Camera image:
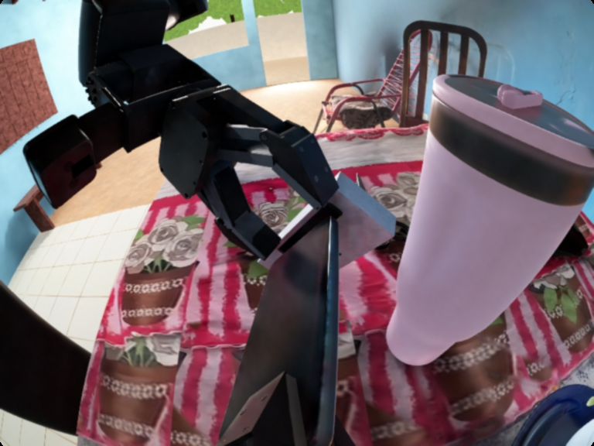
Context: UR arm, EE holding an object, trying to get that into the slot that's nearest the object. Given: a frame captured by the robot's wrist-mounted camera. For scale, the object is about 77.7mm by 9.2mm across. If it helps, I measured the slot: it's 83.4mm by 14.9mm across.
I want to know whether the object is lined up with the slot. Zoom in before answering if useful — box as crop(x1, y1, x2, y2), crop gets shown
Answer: crop(200, 140, 480, 420)
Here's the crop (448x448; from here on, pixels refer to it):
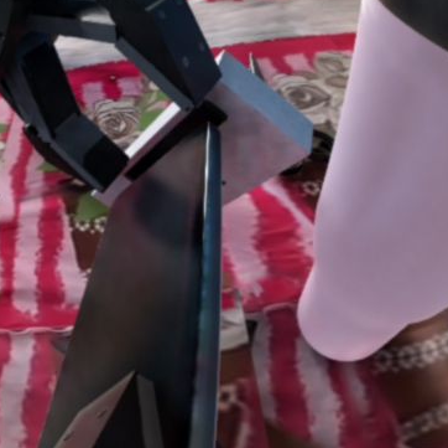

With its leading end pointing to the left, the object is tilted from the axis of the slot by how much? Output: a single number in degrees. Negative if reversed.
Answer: +8

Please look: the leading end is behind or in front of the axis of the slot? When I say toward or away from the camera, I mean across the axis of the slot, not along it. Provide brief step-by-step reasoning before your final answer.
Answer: Leading end at [163, 164], slot at [169, 150]
Gap along the axis ≈ 12.5 mm
Pushed straight in, it lands at [170, 148]
Its miss has a component of 2.7 px toward the viewer
Scale that way ≈ 1.19 px/mm
Offset = 2.7 / 1.19 = 2.3 mm
Final answer: in front

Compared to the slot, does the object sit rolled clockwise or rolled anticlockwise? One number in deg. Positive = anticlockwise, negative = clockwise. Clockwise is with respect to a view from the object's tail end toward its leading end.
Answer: -7

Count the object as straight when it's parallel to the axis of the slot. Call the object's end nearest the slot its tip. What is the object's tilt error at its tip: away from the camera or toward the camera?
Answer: The tip is off by 17° away from the camera.

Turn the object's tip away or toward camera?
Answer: toward
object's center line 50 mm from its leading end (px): [149, 232]
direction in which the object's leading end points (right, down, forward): [0.13, -0.51, 0.85]
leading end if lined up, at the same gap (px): [162, 167]
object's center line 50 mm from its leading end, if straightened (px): [126, 243]
